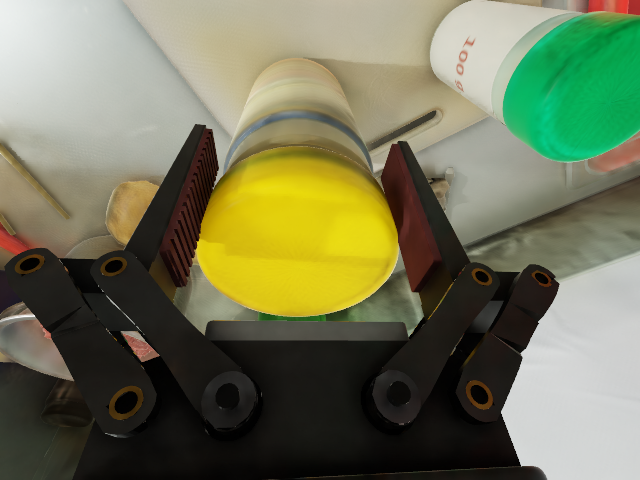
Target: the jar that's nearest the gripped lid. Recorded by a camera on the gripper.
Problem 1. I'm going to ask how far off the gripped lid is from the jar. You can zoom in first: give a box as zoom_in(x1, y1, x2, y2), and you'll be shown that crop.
zoom_in(170, 90, 470, 390)
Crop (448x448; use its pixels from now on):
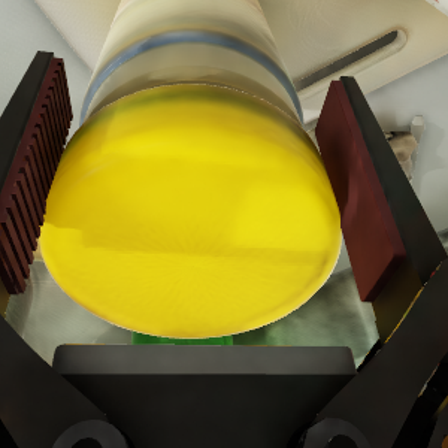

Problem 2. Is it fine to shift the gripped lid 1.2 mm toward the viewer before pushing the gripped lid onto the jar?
No. Swing the gripped lid's tail end 4.2° toward the viewer, pivoting on its leading end. Then make that move, and slide it straight on.
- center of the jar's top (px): [194, 186]
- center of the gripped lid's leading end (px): [194, 204]
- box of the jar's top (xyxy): [71, 71, 313, 268]
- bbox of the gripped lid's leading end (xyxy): [56, 83, 326, 284]
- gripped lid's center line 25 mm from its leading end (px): [194, 259]
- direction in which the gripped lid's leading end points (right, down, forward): [-0.05, -0.71, 0.70]
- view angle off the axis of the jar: 36.5°
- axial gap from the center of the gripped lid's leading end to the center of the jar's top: 9.0 mm
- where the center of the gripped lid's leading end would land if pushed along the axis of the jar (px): [193, 189]
